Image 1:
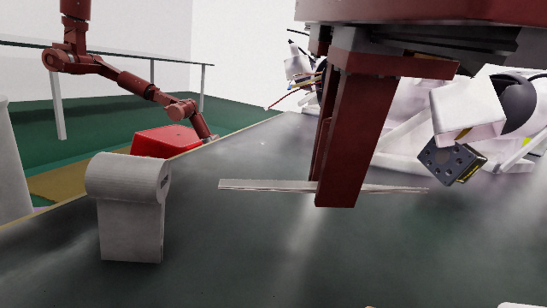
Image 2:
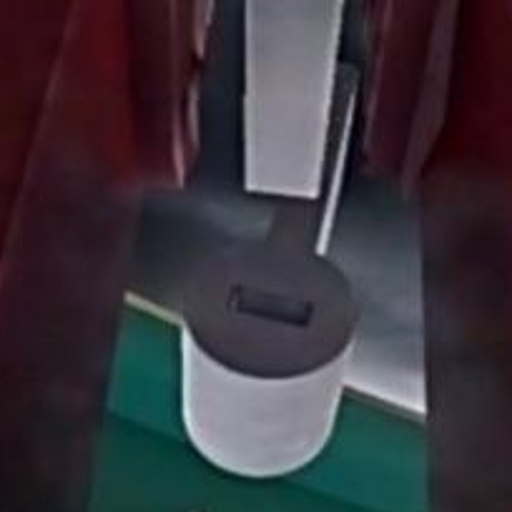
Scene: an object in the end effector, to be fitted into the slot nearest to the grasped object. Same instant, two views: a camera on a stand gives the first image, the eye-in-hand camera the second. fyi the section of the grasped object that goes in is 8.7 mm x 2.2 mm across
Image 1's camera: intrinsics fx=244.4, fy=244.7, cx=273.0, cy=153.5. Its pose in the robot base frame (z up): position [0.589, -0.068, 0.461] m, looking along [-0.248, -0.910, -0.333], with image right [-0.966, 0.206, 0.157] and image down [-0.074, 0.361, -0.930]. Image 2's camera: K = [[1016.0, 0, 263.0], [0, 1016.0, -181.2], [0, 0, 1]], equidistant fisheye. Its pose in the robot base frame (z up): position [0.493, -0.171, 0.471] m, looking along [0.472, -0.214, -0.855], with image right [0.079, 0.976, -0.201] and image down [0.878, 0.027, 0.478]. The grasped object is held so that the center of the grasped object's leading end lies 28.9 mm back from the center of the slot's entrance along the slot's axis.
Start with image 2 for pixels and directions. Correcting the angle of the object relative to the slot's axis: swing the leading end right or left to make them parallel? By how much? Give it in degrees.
left, 1 degree

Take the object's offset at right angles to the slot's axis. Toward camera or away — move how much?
2 mm away from the camera.

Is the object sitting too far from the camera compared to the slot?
No

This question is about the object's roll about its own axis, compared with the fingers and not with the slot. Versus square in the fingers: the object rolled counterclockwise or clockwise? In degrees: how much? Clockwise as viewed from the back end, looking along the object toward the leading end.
clockwise, 3 degrees

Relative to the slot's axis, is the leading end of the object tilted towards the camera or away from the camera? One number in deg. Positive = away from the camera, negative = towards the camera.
+4

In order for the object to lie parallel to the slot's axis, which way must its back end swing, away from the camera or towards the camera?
away

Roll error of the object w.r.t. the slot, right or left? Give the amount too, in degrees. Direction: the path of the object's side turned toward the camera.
right, 8 degrees

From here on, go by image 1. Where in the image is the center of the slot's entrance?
(164, 181)

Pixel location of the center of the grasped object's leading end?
(219, 183)

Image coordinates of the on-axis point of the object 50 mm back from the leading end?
(307, 187)

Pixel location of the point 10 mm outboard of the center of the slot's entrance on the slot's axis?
(183, 183)

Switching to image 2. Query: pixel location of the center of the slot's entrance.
(270, 306)

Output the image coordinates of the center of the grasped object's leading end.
(282, 187)

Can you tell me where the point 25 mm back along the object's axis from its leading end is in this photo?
(294, 39)

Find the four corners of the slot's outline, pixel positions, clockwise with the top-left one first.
(238, 286), (310, 304), (304, 326), (230, 308)

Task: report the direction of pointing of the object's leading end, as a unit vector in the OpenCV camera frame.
[-0.03, 0.83, 0.56]

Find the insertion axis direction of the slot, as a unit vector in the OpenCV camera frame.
[-0.05, 0.87, 0.50]

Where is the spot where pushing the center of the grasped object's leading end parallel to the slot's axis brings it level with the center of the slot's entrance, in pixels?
(267, 318)

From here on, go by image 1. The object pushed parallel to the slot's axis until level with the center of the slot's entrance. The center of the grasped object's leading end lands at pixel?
(164, 178)
